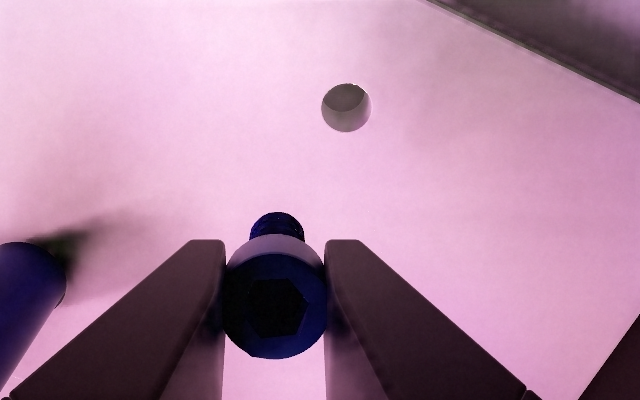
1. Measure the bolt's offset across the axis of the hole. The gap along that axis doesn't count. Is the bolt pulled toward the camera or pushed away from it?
pushed
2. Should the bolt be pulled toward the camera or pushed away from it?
pulled
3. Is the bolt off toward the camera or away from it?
away
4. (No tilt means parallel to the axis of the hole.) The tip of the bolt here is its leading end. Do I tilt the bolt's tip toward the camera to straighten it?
Yes.
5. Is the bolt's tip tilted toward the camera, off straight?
No.
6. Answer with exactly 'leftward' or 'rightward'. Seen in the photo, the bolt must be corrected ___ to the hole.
rightward
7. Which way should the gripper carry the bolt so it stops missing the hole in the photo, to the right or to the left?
It should carry it to the right.
